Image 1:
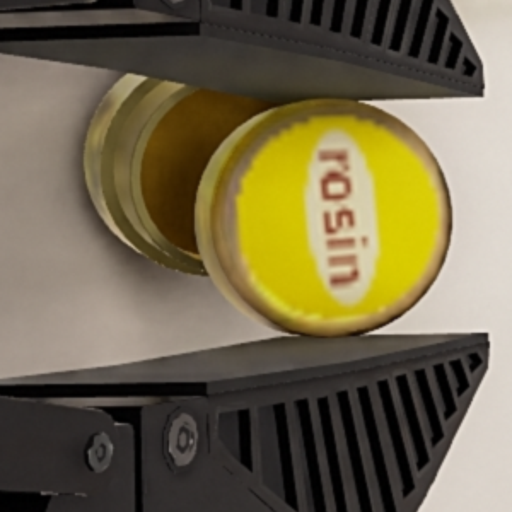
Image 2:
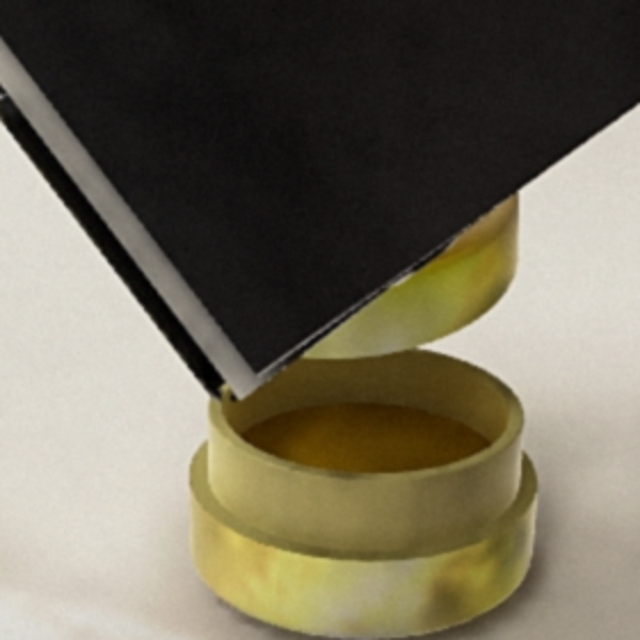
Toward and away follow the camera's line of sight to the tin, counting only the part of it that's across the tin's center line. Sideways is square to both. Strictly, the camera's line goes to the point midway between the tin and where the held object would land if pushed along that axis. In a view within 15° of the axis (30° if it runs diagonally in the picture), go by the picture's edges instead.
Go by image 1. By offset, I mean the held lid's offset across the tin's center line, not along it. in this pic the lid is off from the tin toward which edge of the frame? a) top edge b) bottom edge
b

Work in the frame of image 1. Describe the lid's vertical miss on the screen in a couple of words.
Too far down

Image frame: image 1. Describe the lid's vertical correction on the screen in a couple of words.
Move it up

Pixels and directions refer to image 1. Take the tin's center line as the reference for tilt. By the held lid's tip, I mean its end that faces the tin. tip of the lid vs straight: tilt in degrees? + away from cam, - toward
+9°

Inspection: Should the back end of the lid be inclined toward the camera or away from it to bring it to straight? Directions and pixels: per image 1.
The back end should be inclined 9° away from the camera.

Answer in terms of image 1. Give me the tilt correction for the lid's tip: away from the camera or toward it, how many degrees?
Toward the camera, 9°

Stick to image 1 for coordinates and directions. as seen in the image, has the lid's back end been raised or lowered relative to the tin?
it's been raised.

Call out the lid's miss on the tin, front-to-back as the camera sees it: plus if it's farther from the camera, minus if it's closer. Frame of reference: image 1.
+7 mm
